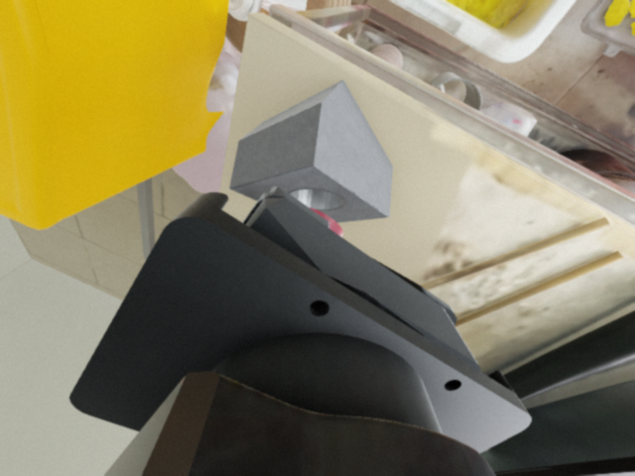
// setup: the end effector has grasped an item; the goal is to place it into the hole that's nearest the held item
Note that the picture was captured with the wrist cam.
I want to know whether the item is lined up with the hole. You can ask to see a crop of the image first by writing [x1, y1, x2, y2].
[260, 130, 400, 270]
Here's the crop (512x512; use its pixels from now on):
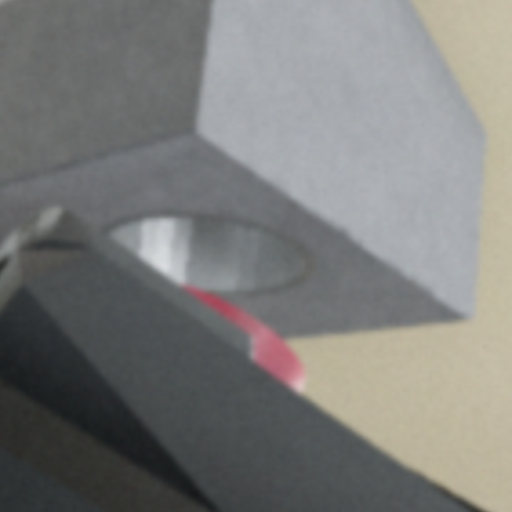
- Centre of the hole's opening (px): (203, 258)

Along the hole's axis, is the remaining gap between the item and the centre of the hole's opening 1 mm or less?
No

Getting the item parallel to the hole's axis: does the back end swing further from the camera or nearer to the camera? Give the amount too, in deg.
4° further

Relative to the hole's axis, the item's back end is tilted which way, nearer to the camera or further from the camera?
Nearer
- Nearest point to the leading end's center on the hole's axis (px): (191, 352)

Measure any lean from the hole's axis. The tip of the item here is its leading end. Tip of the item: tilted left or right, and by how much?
Right by 21°

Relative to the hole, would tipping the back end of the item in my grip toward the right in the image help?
Yes

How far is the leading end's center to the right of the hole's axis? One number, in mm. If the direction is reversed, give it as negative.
2.9

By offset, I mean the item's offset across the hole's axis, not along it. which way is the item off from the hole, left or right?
right
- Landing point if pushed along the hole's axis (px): (223, 235)
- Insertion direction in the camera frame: [0.12, -0.97, 0.22]
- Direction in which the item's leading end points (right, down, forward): [0.46, -0.84, 0.28]
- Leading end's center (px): (211, 336)

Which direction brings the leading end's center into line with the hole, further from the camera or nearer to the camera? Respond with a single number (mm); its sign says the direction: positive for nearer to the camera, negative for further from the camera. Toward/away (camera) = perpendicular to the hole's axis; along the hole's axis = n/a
-11.6

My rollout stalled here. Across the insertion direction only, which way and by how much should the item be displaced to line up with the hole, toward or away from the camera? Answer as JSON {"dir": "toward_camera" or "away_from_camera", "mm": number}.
{"dir": "away_from_camera", "mm": 11.6}
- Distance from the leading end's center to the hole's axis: 12.0 mm
